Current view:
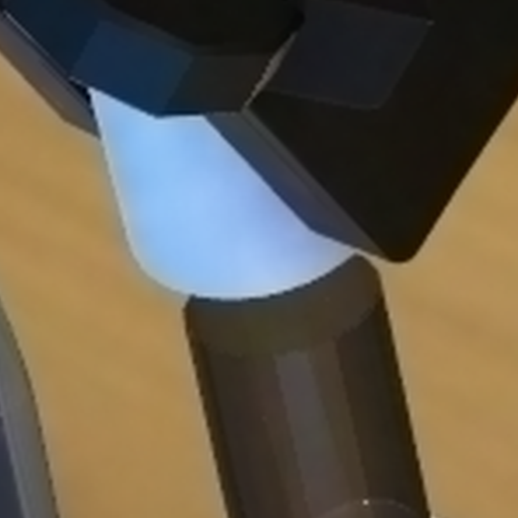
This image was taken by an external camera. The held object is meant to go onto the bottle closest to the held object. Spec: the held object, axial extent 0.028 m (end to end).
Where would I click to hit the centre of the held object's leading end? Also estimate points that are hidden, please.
[258, 212]
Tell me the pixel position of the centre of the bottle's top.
[281, 298]
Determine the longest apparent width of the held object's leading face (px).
265 px
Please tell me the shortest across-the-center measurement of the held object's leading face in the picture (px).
166 px
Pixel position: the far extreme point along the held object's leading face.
[240, 132]
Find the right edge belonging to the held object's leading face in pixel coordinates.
[387, 181]
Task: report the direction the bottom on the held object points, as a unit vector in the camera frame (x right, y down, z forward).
[0.20, 0.77, 0.60]
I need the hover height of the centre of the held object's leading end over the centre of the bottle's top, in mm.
7.1 mm
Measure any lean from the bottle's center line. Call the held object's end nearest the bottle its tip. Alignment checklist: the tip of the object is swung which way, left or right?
right
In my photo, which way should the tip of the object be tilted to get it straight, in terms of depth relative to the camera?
Toward the camera
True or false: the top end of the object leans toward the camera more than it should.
True
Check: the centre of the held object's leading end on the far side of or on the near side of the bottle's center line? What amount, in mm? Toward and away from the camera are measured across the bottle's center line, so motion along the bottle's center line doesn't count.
Near side, 0.4 mm
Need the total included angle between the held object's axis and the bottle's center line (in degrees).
7°
